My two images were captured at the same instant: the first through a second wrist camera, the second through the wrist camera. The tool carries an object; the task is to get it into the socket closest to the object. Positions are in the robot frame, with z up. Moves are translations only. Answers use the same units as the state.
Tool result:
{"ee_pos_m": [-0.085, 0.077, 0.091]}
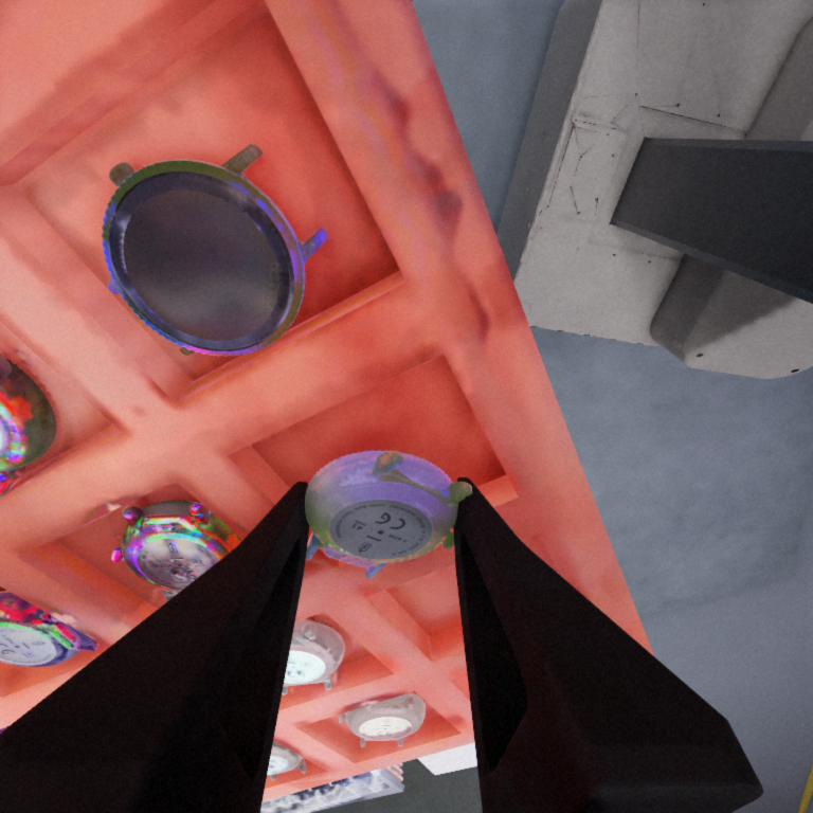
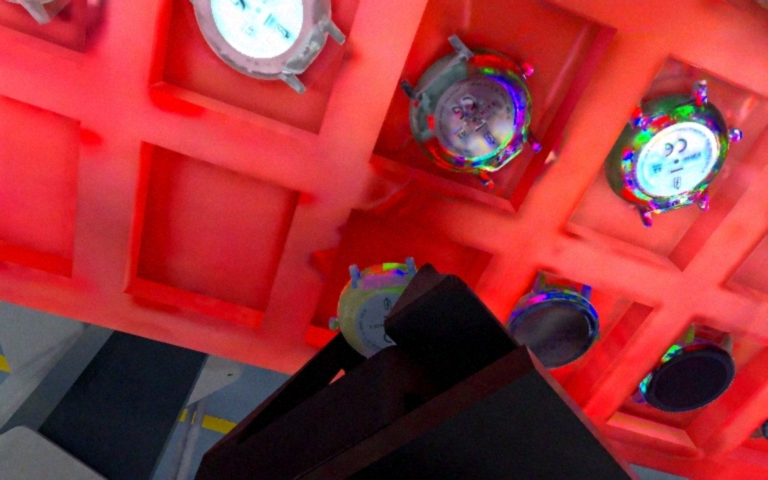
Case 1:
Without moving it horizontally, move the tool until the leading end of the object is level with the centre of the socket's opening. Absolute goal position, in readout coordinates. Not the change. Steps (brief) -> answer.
Now at [-0.085, 0.077, 0.091]
Move by [0.000, 0.000, -0.008]
x: -0.085 + 0.000 = -0.085
y: 0.077 + 0.000 = 0.077
z: 0.091 - 0.008 = 0.083
Answer: [-0.085, 0.077, 0.083]

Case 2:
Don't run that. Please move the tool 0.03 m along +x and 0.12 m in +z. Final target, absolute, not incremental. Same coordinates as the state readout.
[-0.055, 0.077, 0.211]
